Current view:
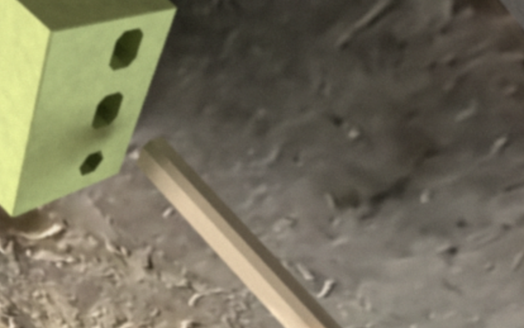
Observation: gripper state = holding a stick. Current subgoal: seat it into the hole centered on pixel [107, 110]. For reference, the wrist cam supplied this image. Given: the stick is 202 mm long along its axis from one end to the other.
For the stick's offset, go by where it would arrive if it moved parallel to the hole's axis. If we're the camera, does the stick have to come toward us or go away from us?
toward us
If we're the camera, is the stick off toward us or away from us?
away from us
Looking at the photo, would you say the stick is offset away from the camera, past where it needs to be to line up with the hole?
Yes
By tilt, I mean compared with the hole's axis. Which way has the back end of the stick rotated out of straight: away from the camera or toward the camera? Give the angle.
Toward the camera, 2.3°
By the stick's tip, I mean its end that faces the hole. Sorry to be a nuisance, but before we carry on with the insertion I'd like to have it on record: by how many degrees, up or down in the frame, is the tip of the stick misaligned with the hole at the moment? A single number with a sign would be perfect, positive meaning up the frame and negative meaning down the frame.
+4.0°
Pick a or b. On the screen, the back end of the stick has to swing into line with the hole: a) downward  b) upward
b
